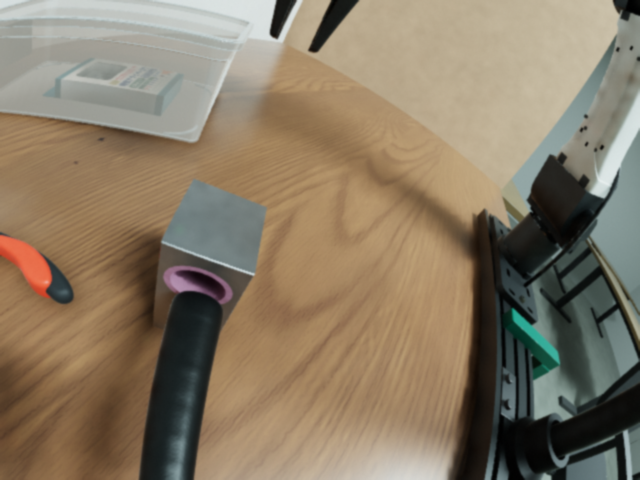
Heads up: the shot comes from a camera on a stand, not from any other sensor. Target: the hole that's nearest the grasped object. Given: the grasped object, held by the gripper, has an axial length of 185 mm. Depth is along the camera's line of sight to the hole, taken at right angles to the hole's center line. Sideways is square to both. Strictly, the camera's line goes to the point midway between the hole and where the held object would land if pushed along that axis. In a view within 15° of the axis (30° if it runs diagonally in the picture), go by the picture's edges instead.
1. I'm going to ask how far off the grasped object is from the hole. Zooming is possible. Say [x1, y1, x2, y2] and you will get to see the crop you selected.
[70, 180, 370, 480]
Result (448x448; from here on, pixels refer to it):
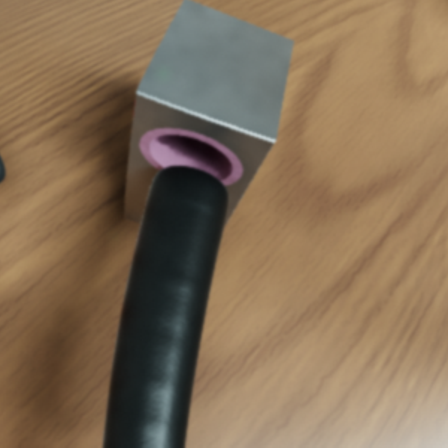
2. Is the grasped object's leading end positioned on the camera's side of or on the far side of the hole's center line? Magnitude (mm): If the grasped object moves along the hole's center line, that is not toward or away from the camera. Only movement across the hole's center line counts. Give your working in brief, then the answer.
Leading end at (194, 179), hole at (190, 159)
Gap along the axis ≈ 3.1 mm
Pushed straight in, it lands at (197, 168)
Its miss has a component of 6.2 px away from the camera
Scale that way ≈ 2.13 px/mm
Offset = 6.2 / 2.13 = 2.9 mm
So: 2.9 mm to the far side
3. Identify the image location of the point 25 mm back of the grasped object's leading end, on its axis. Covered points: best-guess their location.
(171, 273)
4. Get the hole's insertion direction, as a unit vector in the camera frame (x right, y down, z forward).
[-0.02, -0.71, 0.71]
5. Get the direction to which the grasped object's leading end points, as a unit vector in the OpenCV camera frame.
[-0.02, -0.69, 0.72]
